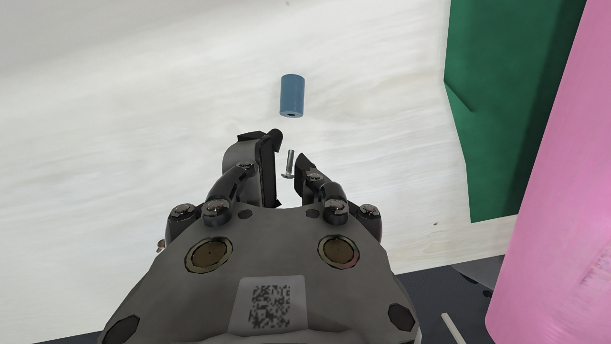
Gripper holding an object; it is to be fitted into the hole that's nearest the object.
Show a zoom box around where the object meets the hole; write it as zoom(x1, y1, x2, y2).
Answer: zoom(250, 100, 360, 210)
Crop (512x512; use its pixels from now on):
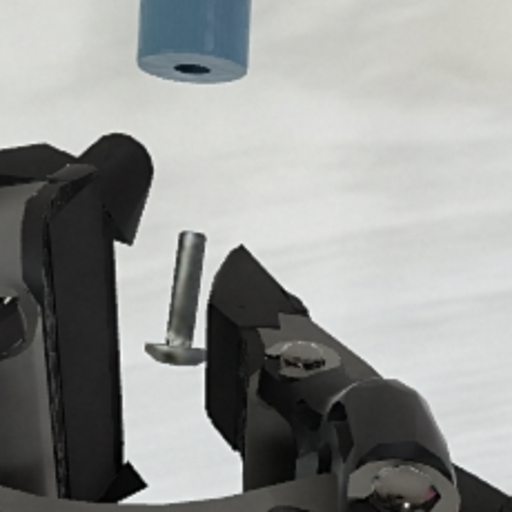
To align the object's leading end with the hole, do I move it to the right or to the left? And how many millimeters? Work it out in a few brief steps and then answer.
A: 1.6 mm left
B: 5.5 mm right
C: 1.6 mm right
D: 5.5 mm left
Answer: Leading end at (193, 232), hole at (192, 69)
Gap along the axis ≈ 28.6 mm
Pushed straight in, it lands at (201, 65)
Its miss has a component of 9.1 px to the right
Scale that way ≈ 5.82 px/mm
Offset = 9.1 / 5.82 = 1.6 mm
So: A
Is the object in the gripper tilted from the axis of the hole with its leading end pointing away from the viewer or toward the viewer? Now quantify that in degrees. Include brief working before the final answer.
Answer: If it were straight, the object would be seen about 85° from end-on
It's seen about 85° from end-on
Its tail end leans 85 - 85 = 0°
So: 0°
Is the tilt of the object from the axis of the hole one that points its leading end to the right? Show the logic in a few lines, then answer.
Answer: Leading end at (193, 232)
20 mm back along its center line: (178, 347)
If it were straight, that would be at (187, 348)
The difference has a component of 8.6 px to the left
At about 5.82 px/mm, that's 8.6 / 5.82 = 1.5 mm
Its tail end leans asin(1.5 / 20) = 4° that way, so its leading end points to the right
So: Yes
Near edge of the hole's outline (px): (192, 64)
